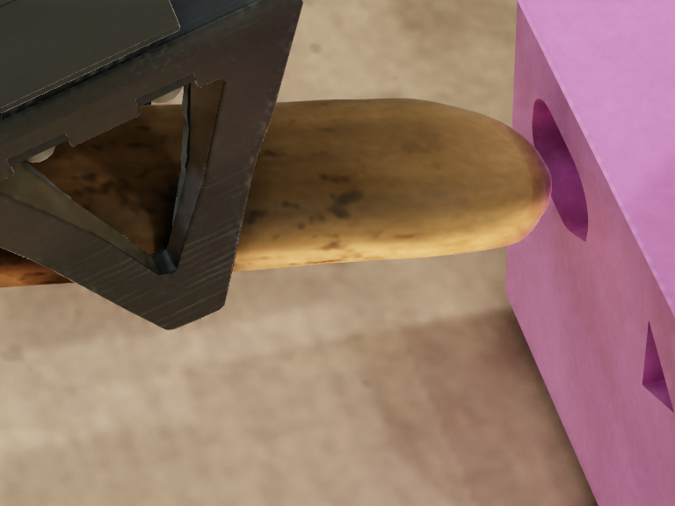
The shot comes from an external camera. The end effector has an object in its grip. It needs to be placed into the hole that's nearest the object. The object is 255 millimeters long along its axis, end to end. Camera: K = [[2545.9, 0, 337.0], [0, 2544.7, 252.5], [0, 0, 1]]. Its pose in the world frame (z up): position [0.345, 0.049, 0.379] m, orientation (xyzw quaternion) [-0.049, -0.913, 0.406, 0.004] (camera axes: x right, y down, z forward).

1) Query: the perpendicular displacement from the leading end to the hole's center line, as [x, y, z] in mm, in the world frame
[0.0, 0.0, 0.0]

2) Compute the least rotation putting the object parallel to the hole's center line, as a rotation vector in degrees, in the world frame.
[-2, 14, -6]

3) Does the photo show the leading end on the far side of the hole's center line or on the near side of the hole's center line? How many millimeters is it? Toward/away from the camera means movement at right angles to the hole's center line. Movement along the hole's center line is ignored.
0 mm

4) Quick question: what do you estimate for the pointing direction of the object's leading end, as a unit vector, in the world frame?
[-0.93, -0.26, -0.25]

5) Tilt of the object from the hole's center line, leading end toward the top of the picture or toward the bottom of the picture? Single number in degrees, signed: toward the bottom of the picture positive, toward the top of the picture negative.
+7

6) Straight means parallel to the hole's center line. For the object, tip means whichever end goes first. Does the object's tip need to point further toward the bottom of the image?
No

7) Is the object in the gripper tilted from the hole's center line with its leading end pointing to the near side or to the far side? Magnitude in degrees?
far side, 14°

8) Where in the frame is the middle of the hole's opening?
(559, 173)

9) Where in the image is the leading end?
(544, 176)

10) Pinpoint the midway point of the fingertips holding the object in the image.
(150, 225)

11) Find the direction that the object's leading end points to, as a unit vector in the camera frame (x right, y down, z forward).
[0.91, -0.06, 0.40]

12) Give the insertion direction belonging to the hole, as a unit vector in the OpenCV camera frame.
[0.97, -0.19, 0.17]

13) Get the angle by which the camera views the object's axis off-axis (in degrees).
61°

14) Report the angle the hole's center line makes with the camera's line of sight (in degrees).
75°

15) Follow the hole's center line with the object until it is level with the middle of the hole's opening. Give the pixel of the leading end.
(559, 173)

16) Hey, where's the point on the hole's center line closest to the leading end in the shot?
(544, 176)

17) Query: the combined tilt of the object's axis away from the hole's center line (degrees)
16°
